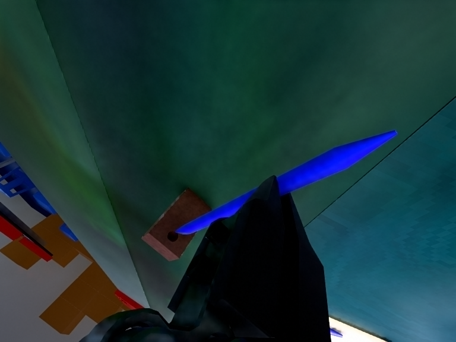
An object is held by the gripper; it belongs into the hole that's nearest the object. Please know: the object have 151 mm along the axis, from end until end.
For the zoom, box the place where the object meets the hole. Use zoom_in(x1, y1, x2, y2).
zoom_in(140, 200, 240, 300)
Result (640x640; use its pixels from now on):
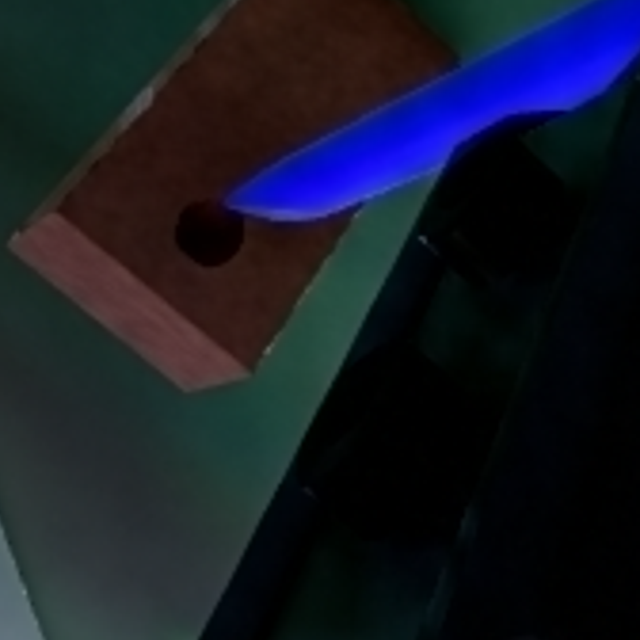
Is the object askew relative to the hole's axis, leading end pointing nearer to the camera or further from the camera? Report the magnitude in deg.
nearer, 1 degree
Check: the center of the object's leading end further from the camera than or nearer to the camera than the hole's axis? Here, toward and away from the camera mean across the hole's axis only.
further
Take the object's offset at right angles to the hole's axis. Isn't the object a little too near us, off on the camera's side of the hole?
No
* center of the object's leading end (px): (251, 211)
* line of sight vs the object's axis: 25 degrees
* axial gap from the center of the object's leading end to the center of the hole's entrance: 8.7 mm
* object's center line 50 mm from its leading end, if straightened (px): (441, 117)
